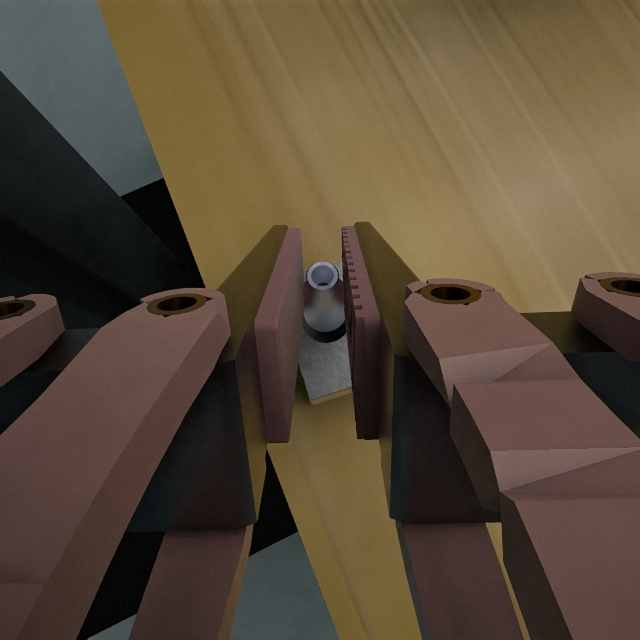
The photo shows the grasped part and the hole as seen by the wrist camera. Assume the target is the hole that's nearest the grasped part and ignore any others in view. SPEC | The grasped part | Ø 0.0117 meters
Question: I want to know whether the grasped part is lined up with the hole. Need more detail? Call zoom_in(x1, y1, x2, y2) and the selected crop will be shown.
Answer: zoom_in(250, 250, 380, 380)
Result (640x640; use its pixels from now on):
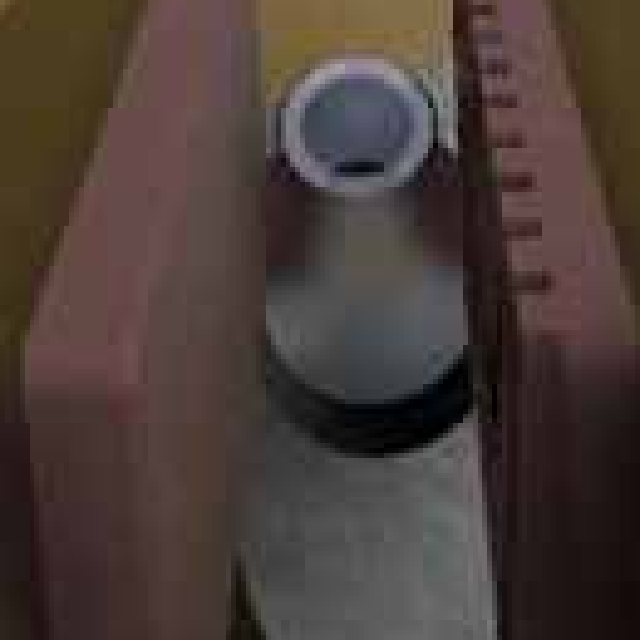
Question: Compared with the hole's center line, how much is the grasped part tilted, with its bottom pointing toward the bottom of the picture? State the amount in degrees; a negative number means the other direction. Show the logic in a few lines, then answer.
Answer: Bottom at [370, 304]
20 mm back along its center line: [359, 168]
If it were straight, that would be at [362, 200]
The difference has a component of 32.0 px toward the top of the picture
At about 20.4 px/mm, that's 32.0 / 20.4 = 1.6 mm
Its tail end leans asin(1.6 / 20) = 5° that way, so its bottom points toward the bottom of the picture
So: 5
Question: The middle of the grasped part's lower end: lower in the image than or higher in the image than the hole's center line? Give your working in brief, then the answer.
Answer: Bottom at [370, 304], hole at [375, 337]
Gap along the axis ≈ 1.1 mm
Pushed straight in, it lands at [370, 308]
Its miss has a component of 28.8 px toward the top of the picture
Scale that way ≈ 17.27 px/mm
Offset = 28.8 / 17.27 = 1.7 mm
So: Higher
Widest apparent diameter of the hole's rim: 244 px
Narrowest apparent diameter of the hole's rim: 235 px
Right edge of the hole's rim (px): [497, 336]
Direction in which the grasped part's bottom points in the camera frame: [0.04, 0.30, 0.95]
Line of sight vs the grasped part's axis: 19 degrees
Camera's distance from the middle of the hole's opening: 12.1 cm
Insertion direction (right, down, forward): [0.03, 0.23, 0.97]
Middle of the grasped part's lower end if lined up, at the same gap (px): [375, 333]
